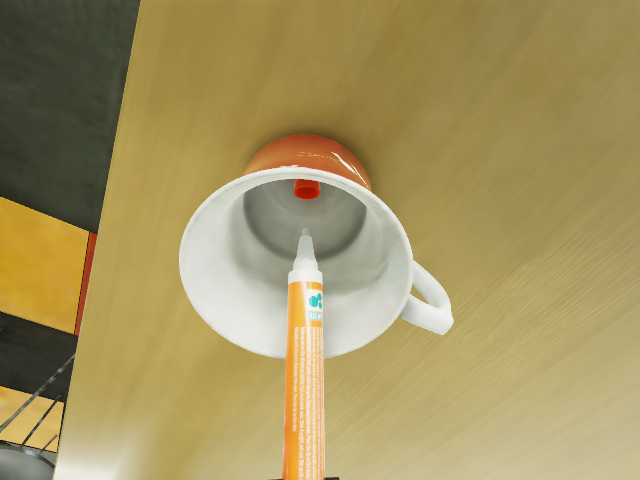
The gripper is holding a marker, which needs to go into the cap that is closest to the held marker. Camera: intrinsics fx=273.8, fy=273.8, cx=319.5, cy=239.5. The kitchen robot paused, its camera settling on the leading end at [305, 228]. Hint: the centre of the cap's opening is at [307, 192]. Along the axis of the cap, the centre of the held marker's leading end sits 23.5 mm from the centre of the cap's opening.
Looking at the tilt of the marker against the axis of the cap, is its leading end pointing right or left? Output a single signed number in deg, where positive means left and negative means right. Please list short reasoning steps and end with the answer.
Leading end at [305, 228]
50 mm back along its center line: [305, 327]
If it were straight, that would be at [303, 328]
The difference has a component of 1.1 px right
At about 2.19 px/mm, that's 1.1 / 2.19 = 0.5 mm
Its tail end leans asin(0.5 / 50) = 1° that way, so its leading end points left
So: 1
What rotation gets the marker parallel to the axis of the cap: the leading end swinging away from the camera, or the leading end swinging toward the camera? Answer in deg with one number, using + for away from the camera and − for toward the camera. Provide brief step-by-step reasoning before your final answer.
If it were straight, the marker would be seen about 66° from end-on
It's seen about 64° from end-on
Its tail end leans 66 - 64 = 2° toward the camera, so its leading end points away from the camera
So: -2
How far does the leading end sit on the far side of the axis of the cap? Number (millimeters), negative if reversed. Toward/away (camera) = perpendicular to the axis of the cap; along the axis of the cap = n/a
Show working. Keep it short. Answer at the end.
Leading end at [305, 228], cap at [307, 192]
Gap along the axis ≈ 23.5 mm
Pushed straight in, it lands at [306, 190]
Its miss has a component of 2.3 px toward the camera
Scale that way ≈ 0.95 px/mm
Offset = 2.3 / 0.95 = 2.4 mm
So: -2.4
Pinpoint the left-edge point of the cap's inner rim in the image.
[295, 192]
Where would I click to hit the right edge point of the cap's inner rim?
[318, 193]
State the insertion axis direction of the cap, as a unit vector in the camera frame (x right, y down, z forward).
[0.00, -0.93, 0.37]
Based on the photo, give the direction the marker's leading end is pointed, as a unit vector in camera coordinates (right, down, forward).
[-0.01, -0.92, 0.40]
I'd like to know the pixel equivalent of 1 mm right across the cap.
1.8
